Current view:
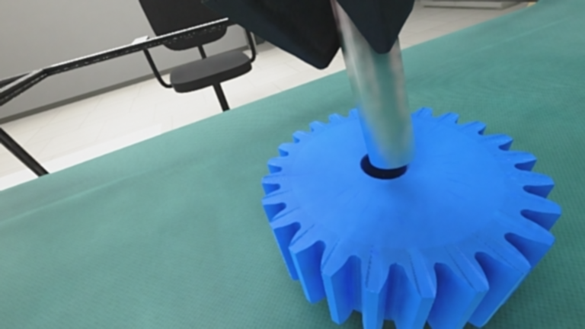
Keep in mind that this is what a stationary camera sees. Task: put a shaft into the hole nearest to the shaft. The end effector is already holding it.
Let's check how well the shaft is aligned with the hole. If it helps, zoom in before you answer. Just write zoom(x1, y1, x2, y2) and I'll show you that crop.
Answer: zoom(230, 20, 530, 320)
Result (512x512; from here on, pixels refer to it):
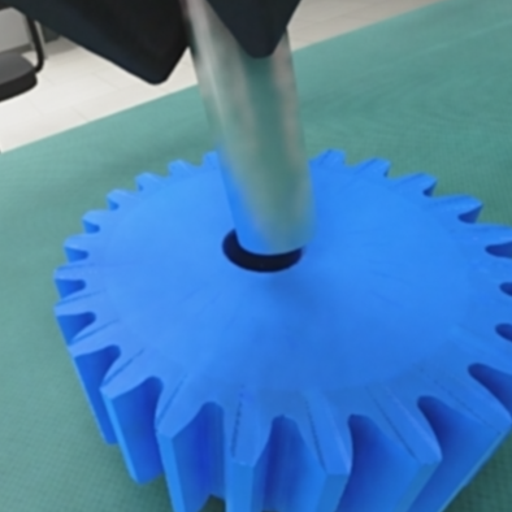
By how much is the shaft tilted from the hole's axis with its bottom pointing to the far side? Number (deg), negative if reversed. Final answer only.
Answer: -7
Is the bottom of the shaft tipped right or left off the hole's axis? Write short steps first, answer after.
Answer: Bottom at [277, 235]
20 mm back along its center line: [252, 114]
If it were straight, that would be at [287, 115]
The difference has a component of 35.7 px left
At about 7.92 px/mm, that's 35.7 / 7.92 = 4.5 mm
Its upper end leans asin(4.5 / 20) = 13° that way, so its bottom points right
=> Right
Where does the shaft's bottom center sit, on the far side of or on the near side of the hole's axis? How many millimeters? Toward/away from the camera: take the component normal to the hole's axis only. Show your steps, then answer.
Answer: Bottom at [277, 235], hole at [262, 245]
Gap along the axis ≈ 8.4 mm
Pushed straight in, it lands at [274, 273]
Its miss has a component of 26.7 px to the near side
Scale that way ≈ 3.67 px/mm
Offset = 26.7 / 3.67 = 7.3 mm
=> Near side, 7.3 mm
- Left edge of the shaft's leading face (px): [239, 240]
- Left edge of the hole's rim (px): [224, 243]
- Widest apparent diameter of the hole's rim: 77 px
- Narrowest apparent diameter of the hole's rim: 46 px
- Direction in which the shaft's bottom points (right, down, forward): [0.35, 0.83, 0.43]
